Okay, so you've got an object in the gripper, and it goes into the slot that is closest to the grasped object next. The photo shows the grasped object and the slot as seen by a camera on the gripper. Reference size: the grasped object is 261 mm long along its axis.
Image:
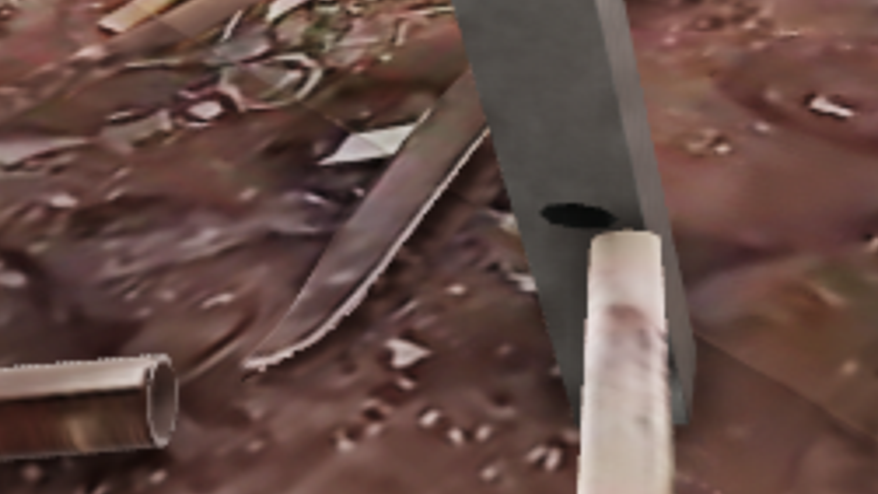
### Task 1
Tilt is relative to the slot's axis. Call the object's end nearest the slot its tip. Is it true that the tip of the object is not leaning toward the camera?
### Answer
Yes

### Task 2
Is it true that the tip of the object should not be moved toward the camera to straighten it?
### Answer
No

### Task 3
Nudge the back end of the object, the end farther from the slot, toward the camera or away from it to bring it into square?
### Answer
Away from it

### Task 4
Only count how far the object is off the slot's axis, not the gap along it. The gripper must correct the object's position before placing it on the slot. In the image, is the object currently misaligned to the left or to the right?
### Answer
To the right

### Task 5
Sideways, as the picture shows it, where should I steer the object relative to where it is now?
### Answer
Further left

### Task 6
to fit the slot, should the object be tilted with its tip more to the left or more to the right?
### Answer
right

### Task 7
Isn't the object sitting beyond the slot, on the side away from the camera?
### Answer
No

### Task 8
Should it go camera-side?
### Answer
No.

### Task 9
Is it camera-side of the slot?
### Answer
Yes.
